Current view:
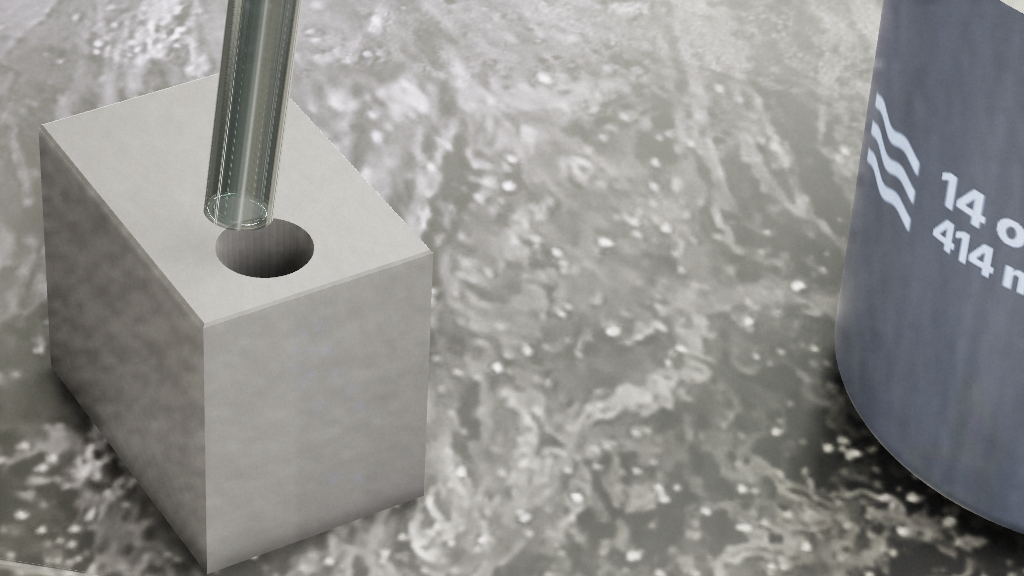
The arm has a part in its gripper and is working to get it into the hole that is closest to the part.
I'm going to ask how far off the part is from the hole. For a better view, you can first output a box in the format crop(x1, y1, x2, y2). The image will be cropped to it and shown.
crop(0, 0, 370, 370)
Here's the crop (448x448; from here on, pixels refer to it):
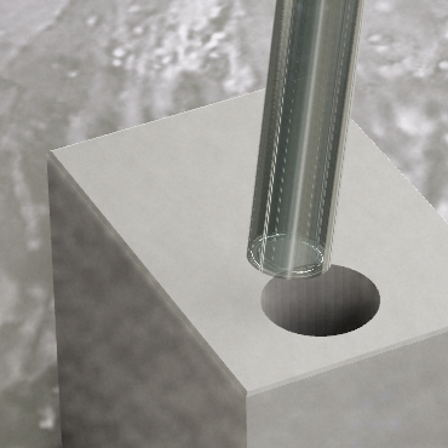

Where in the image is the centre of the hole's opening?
(320, 299)

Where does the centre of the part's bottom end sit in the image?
(288, 257)

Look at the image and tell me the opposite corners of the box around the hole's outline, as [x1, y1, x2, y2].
[260, 263, 380, 336]

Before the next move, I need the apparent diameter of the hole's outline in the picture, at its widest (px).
120

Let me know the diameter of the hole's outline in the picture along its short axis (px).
73

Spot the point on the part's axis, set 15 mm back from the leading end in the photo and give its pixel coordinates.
(302, 148)

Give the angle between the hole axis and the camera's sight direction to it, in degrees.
52

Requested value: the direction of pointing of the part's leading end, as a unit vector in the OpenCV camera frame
[-0.15, 0.83, 0.53]

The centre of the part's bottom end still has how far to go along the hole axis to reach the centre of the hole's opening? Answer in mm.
6 mm

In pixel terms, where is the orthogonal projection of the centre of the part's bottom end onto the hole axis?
(320, 256)

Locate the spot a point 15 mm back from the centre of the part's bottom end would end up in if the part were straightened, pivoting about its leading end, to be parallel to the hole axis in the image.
(287, 153)

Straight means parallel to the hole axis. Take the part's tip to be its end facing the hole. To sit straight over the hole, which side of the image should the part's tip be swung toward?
Right

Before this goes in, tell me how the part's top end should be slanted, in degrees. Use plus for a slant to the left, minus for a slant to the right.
+6°

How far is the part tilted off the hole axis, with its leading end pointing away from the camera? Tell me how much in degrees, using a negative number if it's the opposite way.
-5

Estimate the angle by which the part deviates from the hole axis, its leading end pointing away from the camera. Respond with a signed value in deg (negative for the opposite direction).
-5

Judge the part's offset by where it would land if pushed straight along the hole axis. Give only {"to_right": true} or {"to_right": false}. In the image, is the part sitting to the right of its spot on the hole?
{"to_right": false}
